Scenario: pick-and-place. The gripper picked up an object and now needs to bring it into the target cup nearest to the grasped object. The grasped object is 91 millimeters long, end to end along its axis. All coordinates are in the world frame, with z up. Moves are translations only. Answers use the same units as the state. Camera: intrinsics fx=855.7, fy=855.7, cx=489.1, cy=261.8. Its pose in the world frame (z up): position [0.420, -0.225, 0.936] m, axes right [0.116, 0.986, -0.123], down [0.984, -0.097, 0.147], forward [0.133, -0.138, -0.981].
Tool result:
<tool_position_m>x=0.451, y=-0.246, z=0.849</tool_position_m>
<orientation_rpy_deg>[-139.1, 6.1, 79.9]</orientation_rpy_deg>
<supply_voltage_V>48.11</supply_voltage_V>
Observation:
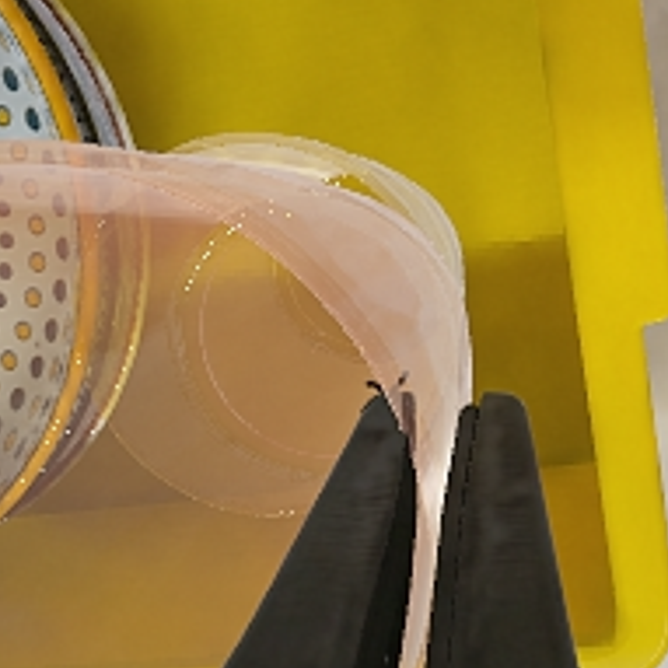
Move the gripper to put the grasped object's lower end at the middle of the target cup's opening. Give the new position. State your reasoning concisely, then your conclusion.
Now at x=0.451, y=-0.246, z=0.849
Move by x=-0.002, y=-0.016, z=-0.003
x: 0.451 - 0.002 = 0.449
y: -0.246 - 0.016 = -0.262
z: 0.849 - 0.003 = 0.846
Answer: x=0.449, y=-0.262, z=0.846
